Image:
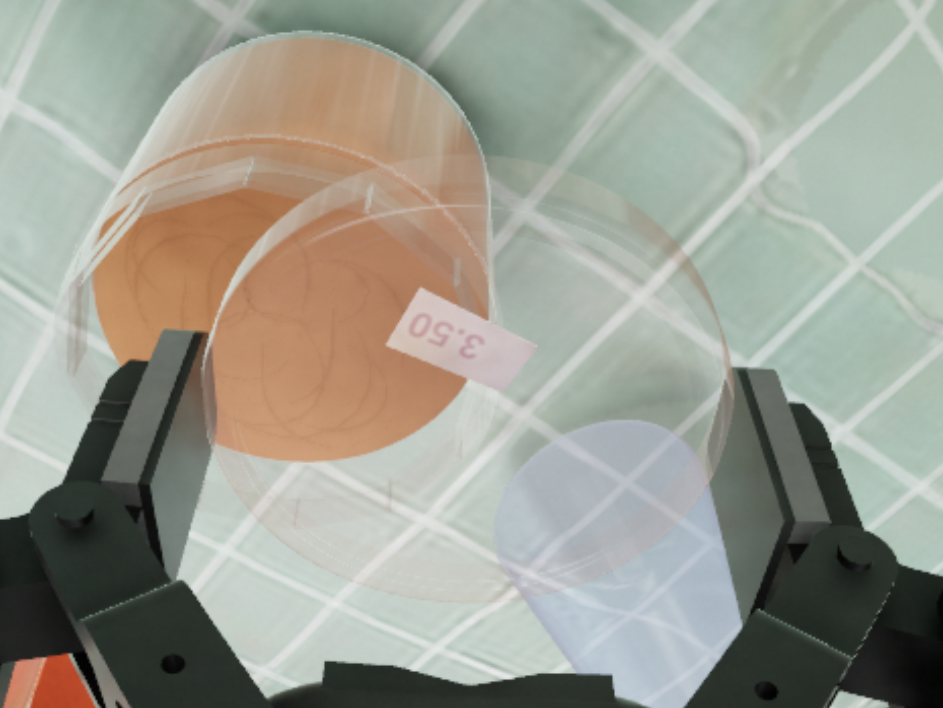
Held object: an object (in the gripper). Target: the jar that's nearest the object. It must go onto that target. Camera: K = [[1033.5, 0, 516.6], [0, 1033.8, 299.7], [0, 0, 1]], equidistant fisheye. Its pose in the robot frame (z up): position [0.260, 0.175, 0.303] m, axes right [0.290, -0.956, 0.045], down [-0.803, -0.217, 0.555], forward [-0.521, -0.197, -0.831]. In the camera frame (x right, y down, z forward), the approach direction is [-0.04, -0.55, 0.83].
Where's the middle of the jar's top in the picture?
x=271, y=377
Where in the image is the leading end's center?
x=467, y=389
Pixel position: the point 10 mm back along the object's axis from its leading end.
x=466, y=430
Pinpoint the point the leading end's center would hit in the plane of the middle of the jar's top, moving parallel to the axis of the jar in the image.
x=467, y=356
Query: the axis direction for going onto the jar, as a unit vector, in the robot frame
[0.00, 0.00, -1.00]
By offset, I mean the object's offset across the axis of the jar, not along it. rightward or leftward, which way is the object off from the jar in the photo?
rightward
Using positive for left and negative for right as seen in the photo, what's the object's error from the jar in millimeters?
-33 mm
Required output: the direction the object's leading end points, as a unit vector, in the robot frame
[0.00, -0.02, -1.00]
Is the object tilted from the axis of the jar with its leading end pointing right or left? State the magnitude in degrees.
1 deg right
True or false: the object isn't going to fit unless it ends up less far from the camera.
False
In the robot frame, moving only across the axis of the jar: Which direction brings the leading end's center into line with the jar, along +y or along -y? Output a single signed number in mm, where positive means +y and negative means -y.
31
